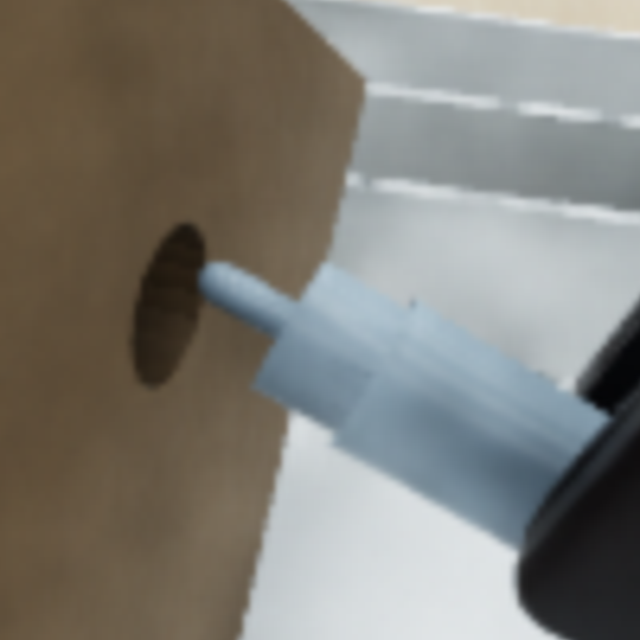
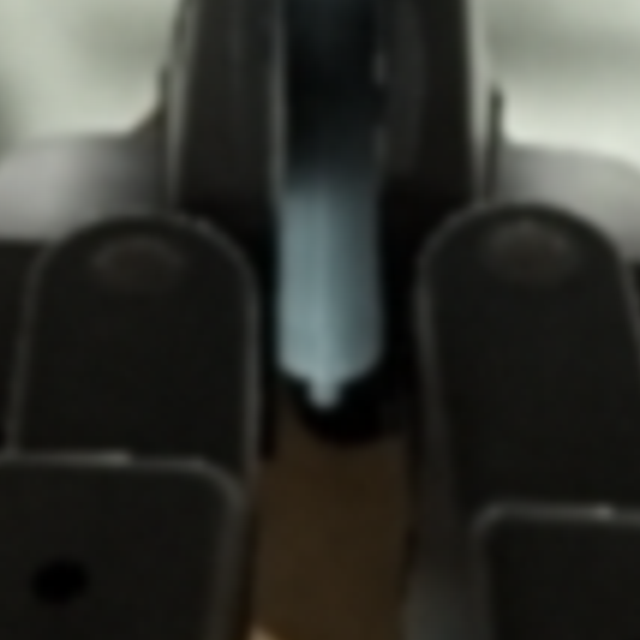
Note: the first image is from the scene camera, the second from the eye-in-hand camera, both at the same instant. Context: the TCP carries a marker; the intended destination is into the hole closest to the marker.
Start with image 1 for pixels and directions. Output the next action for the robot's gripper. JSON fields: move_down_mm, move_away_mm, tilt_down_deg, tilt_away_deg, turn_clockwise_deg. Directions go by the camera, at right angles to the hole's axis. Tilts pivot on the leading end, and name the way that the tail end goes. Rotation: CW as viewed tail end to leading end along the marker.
{"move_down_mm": 2.6, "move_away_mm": -0.7, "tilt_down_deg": -17, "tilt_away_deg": -14, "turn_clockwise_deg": 0}

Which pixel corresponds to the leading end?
(201, 271)

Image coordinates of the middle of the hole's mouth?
(171, 305)

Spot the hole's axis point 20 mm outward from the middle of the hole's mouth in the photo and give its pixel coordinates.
(469, 377)

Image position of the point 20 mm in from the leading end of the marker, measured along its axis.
(462, 426)

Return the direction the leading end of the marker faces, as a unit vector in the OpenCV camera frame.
[-0.85, -0.51, -0.11]

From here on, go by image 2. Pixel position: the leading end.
(325, 401)

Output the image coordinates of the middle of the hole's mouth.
(350, 392)

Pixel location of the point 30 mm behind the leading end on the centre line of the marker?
(332, 122)

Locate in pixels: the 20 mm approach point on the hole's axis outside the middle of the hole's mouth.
(350, 283)

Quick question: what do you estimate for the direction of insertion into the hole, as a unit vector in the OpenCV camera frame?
[-0.01, 0.51, 0.86]

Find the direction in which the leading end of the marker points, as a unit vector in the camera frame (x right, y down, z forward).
[-0.04, 0.80, 0.60]

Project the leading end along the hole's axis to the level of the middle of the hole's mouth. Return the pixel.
(325, 407)

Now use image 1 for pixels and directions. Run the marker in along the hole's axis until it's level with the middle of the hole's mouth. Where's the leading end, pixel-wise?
(184, 268)
